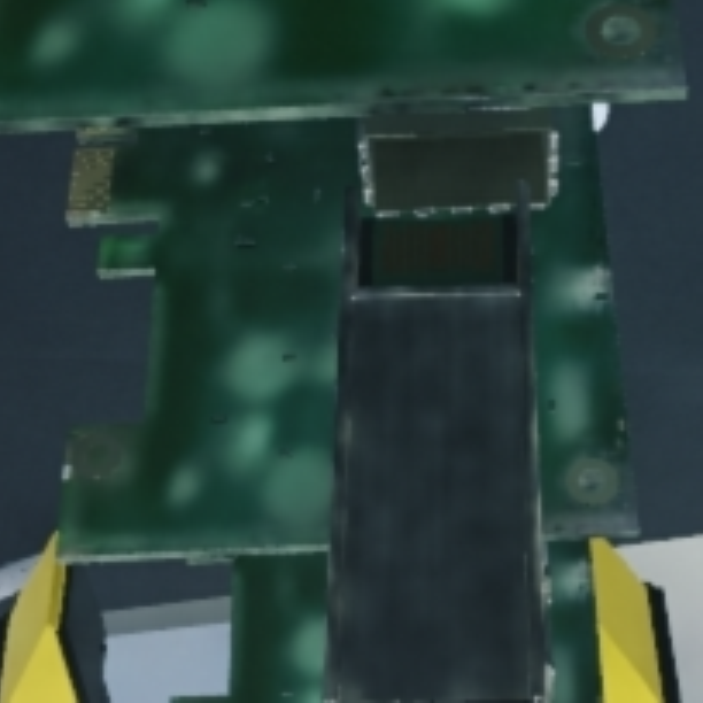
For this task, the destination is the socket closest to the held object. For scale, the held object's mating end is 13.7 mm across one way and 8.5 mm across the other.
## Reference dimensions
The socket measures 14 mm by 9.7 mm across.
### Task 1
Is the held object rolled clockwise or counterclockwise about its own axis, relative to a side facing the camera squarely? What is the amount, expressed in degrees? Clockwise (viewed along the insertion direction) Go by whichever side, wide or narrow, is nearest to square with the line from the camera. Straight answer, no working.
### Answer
Counterclockwise, 3 deg
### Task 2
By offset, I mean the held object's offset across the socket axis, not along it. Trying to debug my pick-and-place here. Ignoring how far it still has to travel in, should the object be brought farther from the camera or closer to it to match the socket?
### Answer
Farther
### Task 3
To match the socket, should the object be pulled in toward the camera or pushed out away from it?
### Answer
Pushed out
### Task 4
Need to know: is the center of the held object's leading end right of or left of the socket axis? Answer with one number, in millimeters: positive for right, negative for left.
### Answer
-1.7
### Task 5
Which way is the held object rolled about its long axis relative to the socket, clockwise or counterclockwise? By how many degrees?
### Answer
0 deg
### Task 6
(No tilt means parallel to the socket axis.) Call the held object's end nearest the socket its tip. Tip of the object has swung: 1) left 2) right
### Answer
2
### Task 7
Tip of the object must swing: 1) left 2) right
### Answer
1
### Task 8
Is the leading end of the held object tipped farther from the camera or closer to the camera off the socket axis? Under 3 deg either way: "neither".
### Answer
neither
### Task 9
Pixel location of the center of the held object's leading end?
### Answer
(439, 208)
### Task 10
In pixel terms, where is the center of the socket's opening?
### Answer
(459, 171)
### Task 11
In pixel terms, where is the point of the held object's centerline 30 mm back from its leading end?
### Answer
(437, 582)
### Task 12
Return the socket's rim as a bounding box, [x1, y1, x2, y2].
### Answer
[366, 128, 548, 211]
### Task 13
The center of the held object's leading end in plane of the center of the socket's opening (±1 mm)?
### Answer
No
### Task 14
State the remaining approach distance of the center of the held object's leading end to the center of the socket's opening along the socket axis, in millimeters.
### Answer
6.8 mm
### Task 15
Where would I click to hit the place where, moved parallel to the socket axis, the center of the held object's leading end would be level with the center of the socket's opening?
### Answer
(436, 136)
